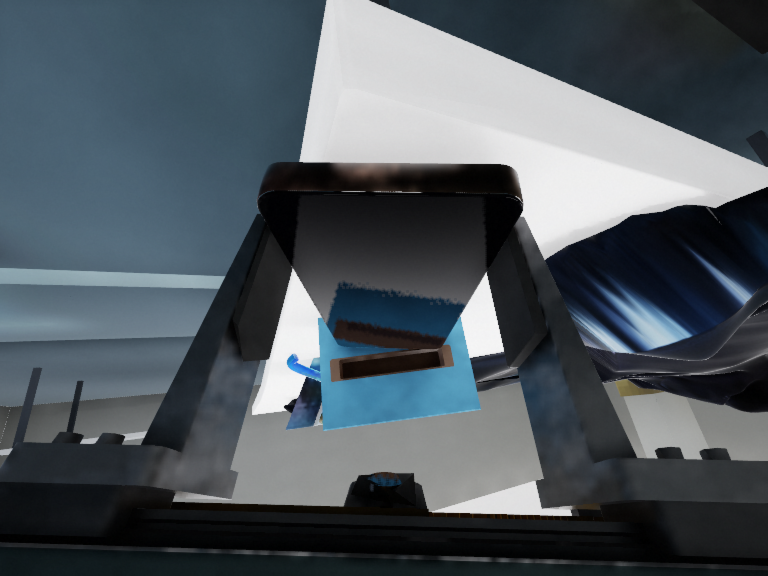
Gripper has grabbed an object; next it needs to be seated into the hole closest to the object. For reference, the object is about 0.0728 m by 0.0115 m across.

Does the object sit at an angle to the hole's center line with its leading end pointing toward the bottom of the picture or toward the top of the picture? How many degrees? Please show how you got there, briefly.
Leading end at (389, 340)
50 mm back along its center line: (389, 317)
If it were straight, that would be at (390, 322)
The difference has a component of 5.4 px toward the top of the picture
At about 1.69 px/mm, that's 5.4 / 1.69 = 3.2 mm
Its rear end leans asin(3.2 / 50) = 4° that way, so its leading end points toward the bottom of the picture
Answer: Down, 4°
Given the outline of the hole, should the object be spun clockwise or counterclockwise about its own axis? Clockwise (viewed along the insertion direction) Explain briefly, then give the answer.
Across its leading end, its midline runs from (343, 339) to (436, 341)
Matched to the hole, that would run from (343, 346) to (435, 334)
So it's rolled about 9° clockwise
Answer: Counterclockwise
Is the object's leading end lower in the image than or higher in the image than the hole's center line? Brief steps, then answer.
Leading end at (389, 340), hole at (391, 362)
Gap along the axis ≈ 4.3 mm
Pushed straight in, it lands at (389, 341)
Its miss has a component of 21.1 px toward the top of the picture
Scale that way ≈ 1.39 px/mm
Offset = 21.1 / 1.39 = 15.2 mm
Answer: Higher
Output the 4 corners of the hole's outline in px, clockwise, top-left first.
(338, 359), (441, 346), (445, 365), (340, 379)
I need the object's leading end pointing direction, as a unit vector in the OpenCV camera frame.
[0.02, 0.42, 0.91]
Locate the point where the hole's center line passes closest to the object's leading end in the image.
(391, 361)
